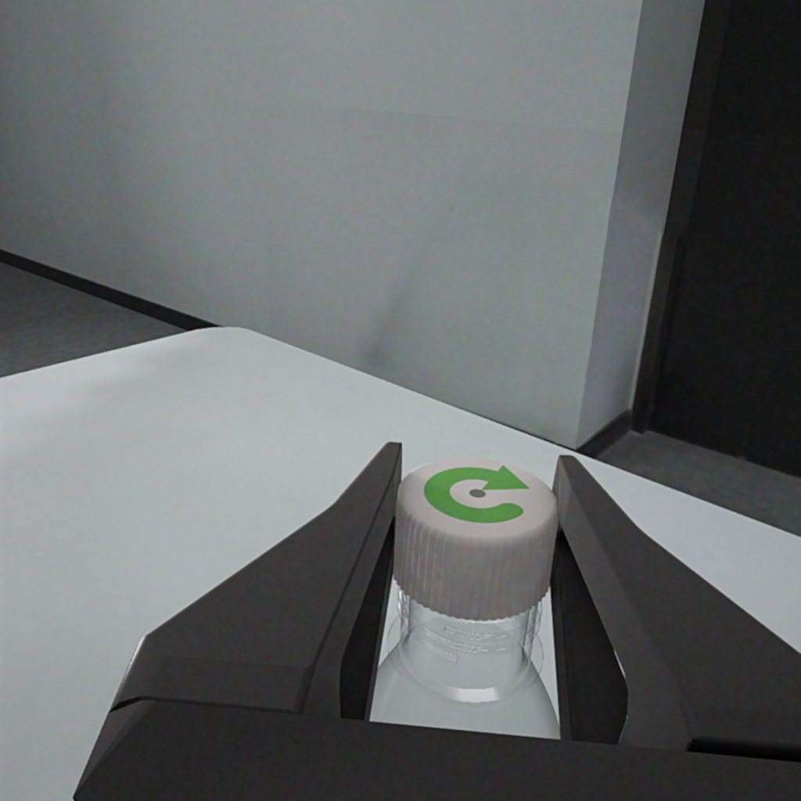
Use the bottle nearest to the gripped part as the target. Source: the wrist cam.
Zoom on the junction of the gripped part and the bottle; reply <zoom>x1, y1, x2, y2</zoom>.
<zoom>360, 440, 600, 680</zoom>
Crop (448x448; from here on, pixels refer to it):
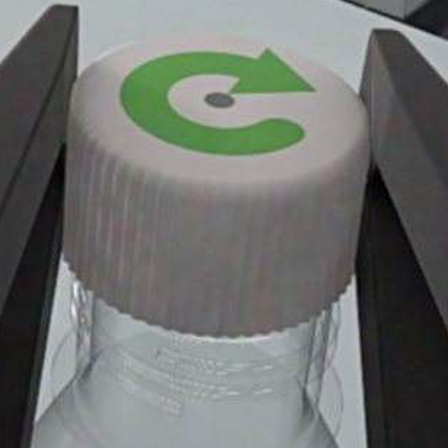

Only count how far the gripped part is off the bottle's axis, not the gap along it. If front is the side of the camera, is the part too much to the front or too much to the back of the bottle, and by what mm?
Too much to the front, 1.5 mm.

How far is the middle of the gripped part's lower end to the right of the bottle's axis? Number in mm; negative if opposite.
-0.5

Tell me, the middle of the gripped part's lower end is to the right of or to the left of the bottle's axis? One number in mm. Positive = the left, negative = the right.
0.5

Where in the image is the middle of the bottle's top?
[208, 260]

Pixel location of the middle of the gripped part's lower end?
[205, 238]

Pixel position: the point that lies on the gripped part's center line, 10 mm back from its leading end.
[213, 158]

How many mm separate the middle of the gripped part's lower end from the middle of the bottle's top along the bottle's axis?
3.8 mm

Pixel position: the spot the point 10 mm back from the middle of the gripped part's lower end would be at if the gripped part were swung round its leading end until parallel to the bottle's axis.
[213, 158]

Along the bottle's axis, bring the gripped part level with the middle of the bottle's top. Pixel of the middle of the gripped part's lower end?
[202, 268]

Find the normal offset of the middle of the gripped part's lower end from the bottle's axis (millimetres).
1.6
